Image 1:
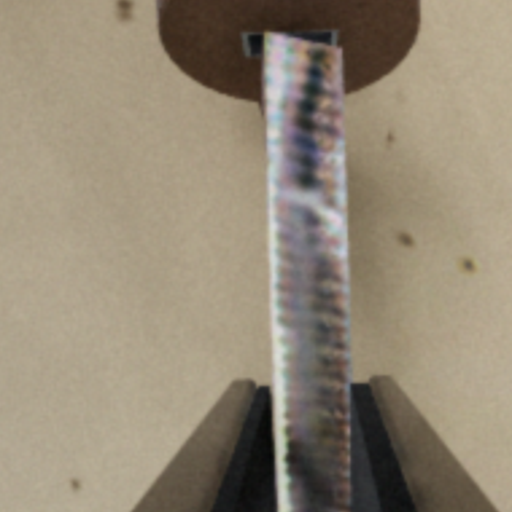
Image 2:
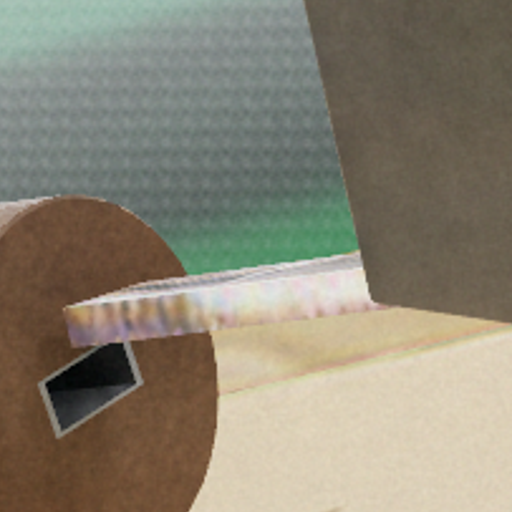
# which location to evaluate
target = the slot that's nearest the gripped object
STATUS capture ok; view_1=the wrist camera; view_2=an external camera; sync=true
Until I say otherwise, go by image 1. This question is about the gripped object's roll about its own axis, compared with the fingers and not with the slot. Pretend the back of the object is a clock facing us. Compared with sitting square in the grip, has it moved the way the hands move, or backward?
It has moved the way the hands move, 11.6°.
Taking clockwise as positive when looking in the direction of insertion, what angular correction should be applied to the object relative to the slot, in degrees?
-9.6°
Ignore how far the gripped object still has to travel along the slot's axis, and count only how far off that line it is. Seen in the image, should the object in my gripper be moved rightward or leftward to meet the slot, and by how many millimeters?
Leftward, 1.8 mm
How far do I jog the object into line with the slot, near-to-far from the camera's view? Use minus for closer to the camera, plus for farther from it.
+7.2 mm
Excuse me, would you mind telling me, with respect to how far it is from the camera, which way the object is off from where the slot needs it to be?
Too near the camera
